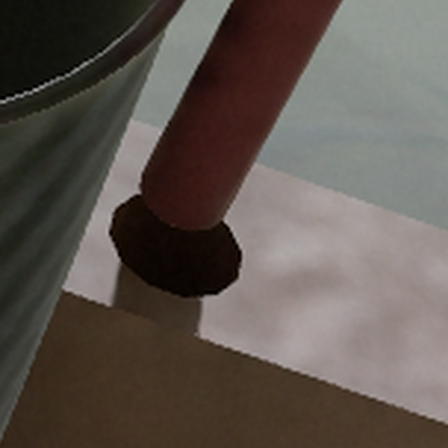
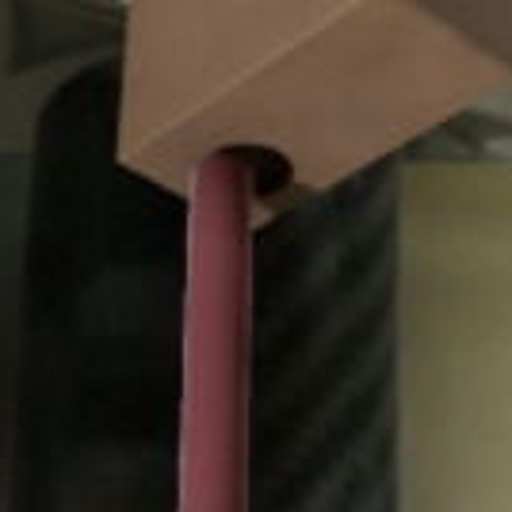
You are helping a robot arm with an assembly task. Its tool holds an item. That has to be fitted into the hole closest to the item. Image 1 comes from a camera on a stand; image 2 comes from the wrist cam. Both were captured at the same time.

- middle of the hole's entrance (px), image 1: (176, 244)
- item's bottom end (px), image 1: (179, 202)
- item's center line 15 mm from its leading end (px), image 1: (235, 96)
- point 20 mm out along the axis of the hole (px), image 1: (248, 99)
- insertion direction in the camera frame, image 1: [-0.35, 0.65, 0.68]
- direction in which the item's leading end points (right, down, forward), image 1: [-0.37, 0.63, 0.68]
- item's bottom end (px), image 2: (222, 168)
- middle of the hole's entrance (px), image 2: (248, 171)
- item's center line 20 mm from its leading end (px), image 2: (218, 290)
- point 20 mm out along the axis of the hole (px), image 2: (242, 292)
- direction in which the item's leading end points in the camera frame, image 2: [0.04, -0.92, 0.38]
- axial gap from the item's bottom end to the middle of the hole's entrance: 1 mm
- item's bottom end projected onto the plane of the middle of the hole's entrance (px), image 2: (222, 160)
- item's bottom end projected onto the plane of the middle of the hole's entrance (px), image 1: (174, 211)
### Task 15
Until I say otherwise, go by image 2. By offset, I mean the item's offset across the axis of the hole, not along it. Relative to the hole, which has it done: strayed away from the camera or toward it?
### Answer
toward
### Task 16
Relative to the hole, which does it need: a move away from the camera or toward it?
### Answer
away
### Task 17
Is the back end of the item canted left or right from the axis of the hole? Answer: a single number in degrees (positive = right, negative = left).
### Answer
1
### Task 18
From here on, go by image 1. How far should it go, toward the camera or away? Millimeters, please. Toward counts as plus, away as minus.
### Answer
+4 mm
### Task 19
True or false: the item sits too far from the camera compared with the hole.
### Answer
True
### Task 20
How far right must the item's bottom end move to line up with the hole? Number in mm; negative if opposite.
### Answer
1
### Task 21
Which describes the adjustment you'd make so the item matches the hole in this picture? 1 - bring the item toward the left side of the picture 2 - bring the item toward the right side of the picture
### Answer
2
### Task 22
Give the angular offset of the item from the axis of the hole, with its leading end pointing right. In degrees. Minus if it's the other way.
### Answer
-1
